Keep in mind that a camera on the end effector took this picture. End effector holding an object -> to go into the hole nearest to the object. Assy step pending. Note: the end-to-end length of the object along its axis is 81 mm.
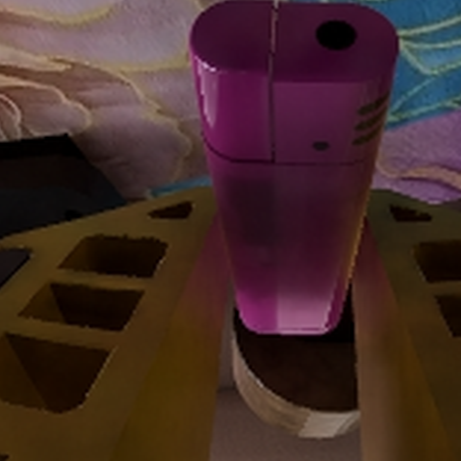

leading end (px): (290,311)
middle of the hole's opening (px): (333,319)
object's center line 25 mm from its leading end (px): (290,265)
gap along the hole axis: 10 mm
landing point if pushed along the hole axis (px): (286,327)
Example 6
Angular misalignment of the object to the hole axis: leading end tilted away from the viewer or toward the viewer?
away
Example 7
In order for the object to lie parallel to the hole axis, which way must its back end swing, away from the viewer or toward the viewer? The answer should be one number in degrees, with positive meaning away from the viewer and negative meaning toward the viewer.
3
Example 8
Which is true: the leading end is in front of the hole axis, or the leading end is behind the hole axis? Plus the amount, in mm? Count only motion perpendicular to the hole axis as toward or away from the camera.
5 mm in front
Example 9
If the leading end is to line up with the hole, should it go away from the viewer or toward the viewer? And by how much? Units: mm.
5 mm away
